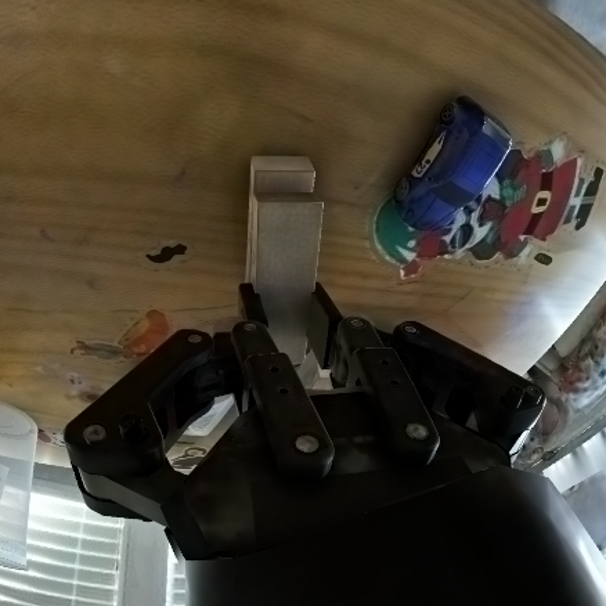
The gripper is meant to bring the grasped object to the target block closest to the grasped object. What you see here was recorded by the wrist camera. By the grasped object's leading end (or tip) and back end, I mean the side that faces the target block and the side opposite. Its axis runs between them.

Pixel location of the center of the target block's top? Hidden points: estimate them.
(277, 246)
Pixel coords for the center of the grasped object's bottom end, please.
(278, 276)
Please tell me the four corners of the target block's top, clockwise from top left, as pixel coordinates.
(253, 170), (316, 170), (294, 304), (246, 305)
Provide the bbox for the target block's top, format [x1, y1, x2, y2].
[246, 170, 316, 305]
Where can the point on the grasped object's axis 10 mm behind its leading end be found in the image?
(283, 287)
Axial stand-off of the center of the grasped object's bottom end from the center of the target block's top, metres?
0.0129 m
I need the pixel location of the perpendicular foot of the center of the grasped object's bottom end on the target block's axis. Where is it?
(282, 265)
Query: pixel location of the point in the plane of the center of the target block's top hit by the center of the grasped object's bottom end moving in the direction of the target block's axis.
(274, 257)
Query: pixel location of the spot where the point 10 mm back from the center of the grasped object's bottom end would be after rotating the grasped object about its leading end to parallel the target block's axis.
(282, 292)
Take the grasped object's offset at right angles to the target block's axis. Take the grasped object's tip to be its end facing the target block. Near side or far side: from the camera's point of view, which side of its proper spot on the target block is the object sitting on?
Far side
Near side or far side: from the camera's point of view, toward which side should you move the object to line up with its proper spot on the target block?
Near side
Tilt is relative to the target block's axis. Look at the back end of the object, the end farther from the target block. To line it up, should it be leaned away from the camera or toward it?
Away
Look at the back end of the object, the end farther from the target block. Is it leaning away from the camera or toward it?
Toward it
